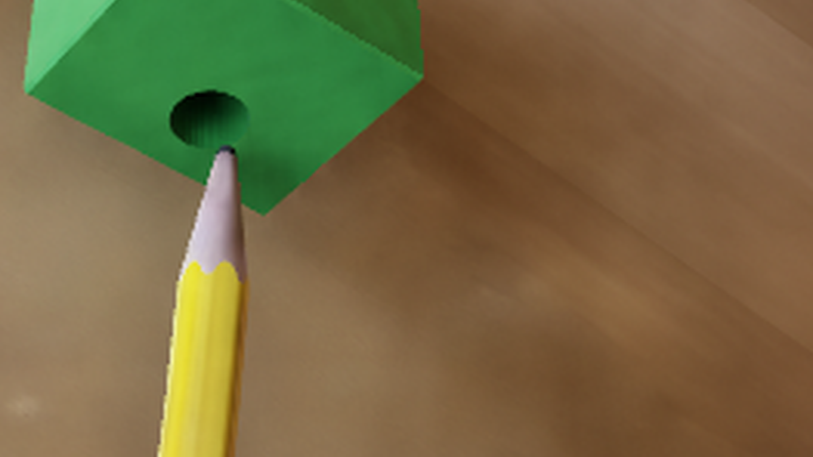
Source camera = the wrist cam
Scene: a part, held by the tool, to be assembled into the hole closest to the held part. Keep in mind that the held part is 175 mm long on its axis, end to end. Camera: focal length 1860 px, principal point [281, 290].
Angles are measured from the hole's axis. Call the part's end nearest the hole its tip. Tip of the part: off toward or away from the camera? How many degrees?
Toward, 10°

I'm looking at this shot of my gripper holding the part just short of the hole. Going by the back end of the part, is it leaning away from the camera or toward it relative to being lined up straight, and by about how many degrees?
Away from the camera, 10°

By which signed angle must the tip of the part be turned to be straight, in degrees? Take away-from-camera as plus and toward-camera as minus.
+10°

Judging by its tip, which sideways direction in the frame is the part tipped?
Right

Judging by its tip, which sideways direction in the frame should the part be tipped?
Left

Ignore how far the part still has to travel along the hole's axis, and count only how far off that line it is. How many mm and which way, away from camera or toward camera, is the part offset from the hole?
2.0 mm away from the camera.

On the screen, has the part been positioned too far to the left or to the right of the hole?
It has been positioned too far to the right.

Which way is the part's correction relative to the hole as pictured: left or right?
Left

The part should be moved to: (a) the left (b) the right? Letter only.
a
